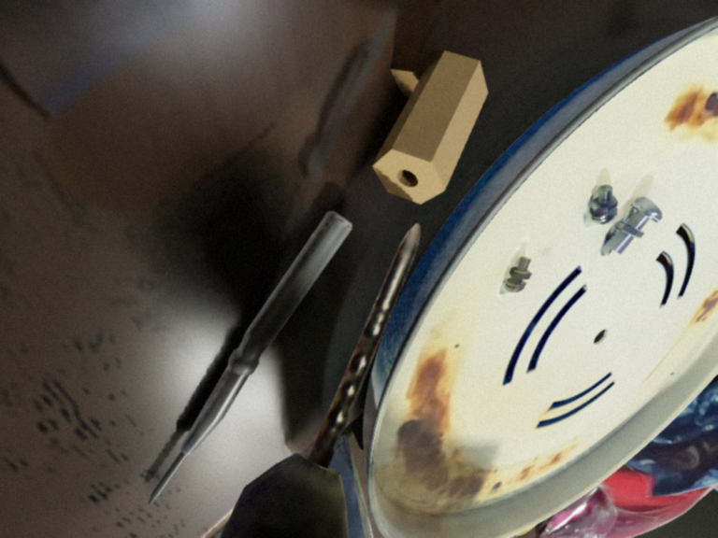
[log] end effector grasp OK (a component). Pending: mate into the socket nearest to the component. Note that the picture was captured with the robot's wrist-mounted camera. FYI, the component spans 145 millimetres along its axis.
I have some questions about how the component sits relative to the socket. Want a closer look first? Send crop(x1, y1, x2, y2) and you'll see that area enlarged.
crop(270, 100, 520, 350)
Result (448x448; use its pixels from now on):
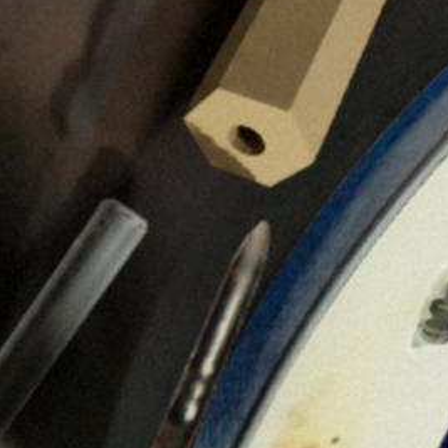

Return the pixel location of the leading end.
(265, 224)

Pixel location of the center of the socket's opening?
(245, 140)

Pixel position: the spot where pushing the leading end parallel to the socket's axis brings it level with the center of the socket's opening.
(275, 200)

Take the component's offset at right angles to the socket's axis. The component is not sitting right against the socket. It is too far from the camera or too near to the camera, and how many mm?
Too far from the camera, by 8.8 mm.

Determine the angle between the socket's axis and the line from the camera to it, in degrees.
53

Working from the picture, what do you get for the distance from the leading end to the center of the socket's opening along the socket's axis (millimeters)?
3.9
